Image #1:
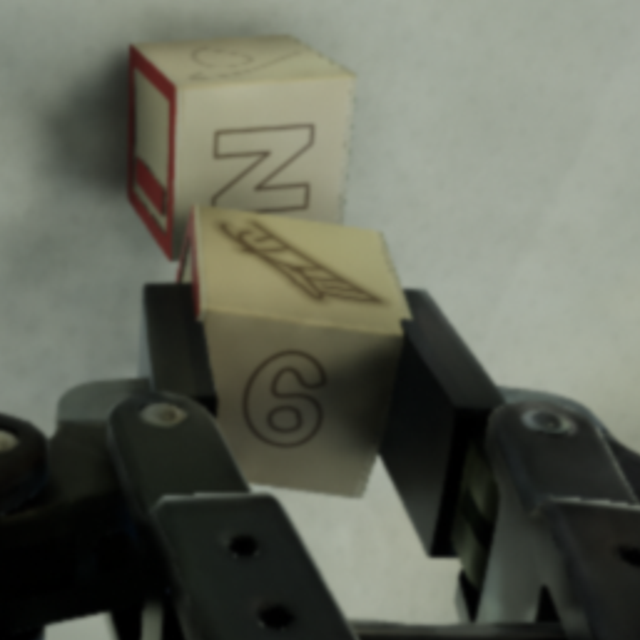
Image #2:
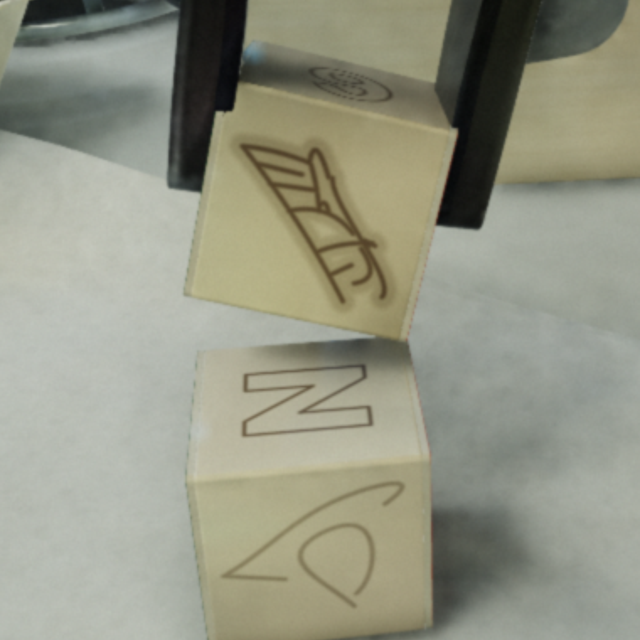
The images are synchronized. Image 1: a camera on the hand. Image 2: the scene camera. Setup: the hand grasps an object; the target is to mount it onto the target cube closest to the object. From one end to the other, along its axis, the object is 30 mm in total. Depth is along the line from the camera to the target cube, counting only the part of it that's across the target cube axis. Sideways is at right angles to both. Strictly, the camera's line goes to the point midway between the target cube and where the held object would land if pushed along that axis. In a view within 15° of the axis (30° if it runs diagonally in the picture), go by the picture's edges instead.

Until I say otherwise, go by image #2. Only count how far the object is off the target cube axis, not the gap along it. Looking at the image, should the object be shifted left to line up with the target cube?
Yes
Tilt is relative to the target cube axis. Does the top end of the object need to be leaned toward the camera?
Yes
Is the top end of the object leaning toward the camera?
No
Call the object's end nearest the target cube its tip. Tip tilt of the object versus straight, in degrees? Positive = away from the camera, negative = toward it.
-6°
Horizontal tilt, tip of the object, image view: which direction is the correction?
Right
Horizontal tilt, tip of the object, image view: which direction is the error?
Left
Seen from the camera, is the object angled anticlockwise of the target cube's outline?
No
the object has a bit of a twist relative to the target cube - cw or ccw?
cw
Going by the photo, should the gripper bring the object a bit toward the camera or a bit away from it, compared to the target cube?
A bit toward the camera, 18.5 mm.
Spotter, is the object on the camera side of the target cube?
No
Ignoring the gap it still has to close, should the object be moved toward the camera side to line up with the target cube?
Yes
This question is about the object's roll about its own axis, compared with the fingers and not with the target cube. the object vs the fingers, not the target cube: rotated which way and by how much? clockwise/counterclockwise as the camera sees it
clockwise, 6°
